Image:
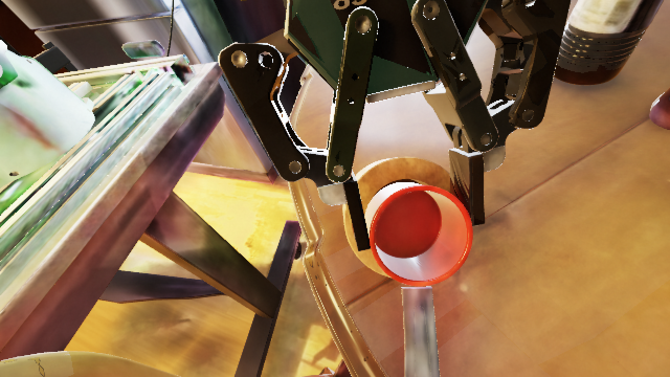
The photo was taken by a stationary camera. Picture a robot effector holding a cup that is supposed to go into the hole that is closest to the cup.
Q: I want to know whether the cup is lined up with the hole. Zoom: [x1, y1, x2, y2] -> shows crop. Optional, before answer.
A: [330, 150, 480, 300]
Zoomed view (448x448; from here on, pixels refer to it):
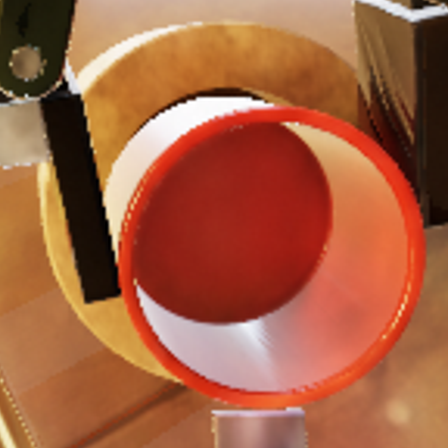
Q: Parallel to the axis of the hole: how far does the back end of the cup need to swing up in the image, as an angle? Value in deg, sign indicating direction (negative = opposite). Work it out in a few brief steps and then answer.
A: Leading end at (219, 214)
30 mm back along its center line: (263, 252)
If it were straight, that would be at (261, 249)
The difference has a component of 2.5 px down in the image
At about 5.71 px/mm, that's 2.5 / 5.71 = 0.4 mm
Its back end leans asin(0.4 / 30) = 1° that way, so its leading end points up in the image
=> 1
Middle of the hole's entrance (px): (227, 207)
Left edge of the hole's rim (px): (107, 207)
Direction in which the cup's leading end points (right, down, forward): [0.00, -0.10, 1.00]
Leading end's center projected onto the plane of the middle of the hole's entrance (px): (218, 213)
